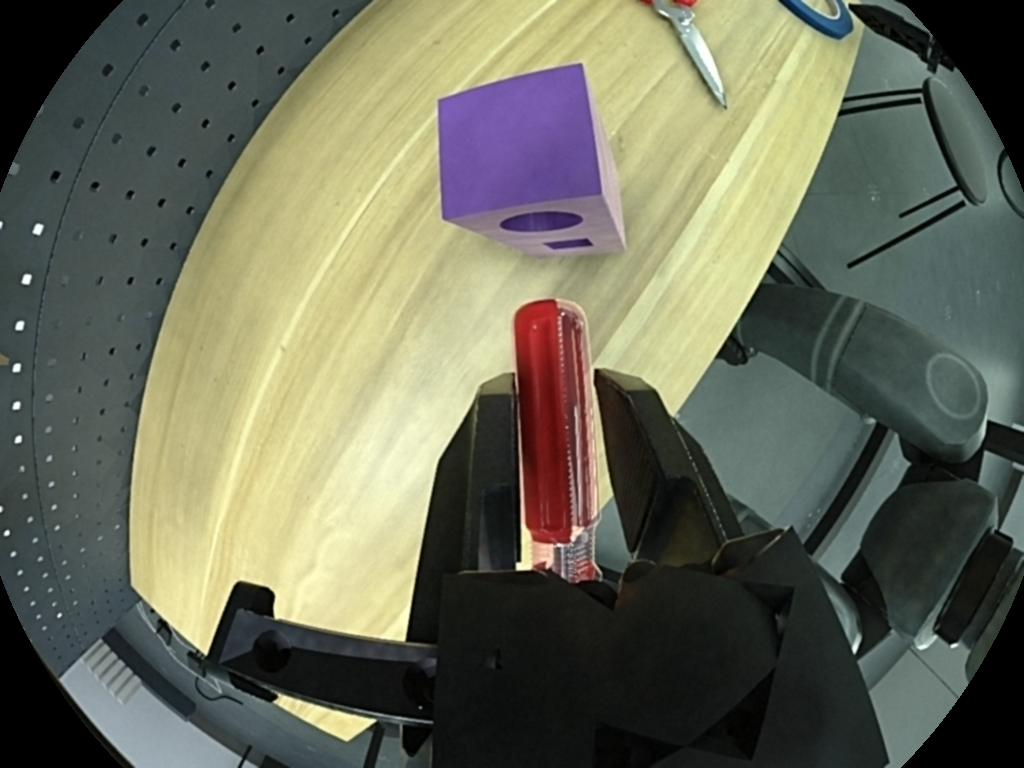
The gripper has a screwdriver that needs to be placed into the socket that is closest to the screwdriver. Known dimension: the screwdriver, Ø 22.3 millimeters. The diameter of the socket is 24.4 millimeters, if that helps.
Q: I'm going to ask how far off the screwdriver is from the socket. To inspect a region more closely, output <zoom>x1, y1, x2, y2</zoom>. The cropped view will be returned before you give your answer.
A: <zoom>310, 90, 770, 550</zoom>
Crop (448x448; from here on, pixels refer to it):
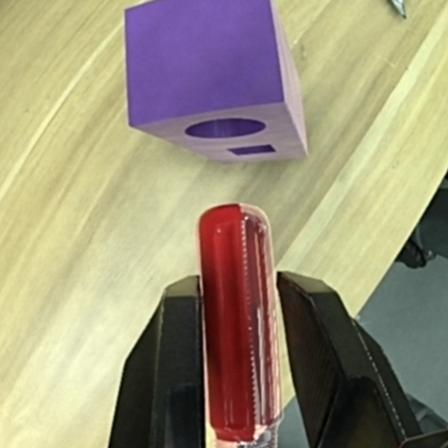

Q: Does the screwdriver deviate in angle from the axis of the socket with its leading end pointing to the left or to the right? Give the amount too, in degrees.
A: Left, 0.8°

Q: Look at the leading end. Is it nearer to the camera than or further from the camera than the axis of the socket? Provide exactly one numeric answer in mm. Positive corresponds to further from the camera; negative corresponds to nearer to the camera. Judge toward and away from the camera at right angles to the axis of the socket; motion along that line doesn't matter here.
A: 2

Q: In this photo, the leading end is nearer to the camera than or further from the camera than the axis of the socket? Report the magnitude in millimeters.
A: Further, 2 mm

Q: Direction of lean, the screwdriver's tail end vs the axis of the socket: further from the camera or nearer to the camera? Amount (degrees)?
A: Nearer, 17.1°

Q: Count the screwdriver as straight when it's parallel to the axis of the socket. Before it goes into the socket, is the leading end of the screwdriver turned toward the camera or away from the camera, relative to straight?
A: away
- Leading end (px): (230, 210)
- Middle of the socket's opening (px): (225, 129)
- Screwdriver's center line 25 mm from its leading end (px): (237, 293)
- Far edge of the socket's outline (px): (226, 138)
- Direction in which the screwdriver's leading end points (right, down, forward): [-0.06, -0.99, 0.12]
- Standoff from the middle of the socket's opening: 25 mm
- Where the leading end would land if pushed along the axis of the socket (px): (224, 130)
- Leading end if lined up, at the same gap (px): (231, 210)
